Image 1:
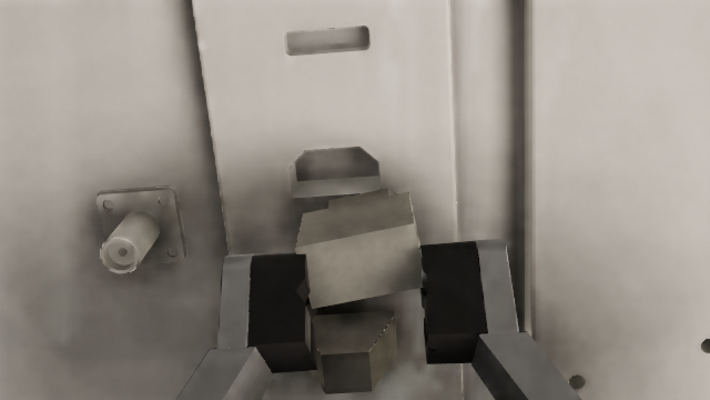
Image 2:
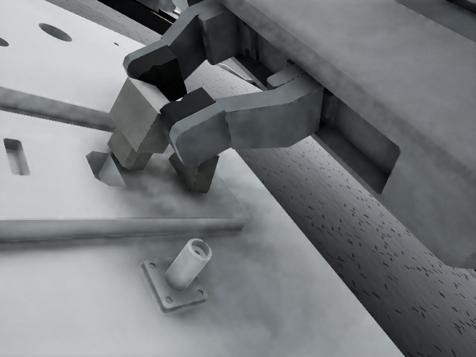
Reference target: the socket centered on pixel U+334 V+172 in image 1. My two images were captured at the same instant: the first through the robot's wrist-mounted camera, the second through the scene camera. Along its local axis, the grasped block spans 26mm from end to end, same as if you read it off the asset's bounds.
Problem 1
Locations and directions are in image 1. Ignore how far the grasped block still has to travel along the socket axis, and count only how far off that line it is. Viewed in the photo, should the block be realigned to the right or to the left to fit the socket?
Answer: Left
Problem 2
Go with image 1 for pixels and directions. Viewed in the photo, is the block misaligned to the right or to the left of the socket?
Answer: Right
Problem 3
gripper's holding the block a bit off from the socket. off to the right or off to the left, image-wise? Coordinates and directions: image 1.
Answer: to the right
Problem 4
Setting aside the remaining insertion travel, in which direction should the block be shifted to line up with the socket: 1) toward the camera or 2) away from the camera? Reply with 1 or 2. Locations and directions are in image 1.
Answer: 1
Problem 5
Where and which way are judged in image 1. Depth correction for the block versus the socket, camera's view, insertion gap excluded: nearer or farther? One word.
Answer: nearer
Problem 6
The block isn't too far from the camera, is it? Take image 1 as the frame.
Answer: Yes, it is.
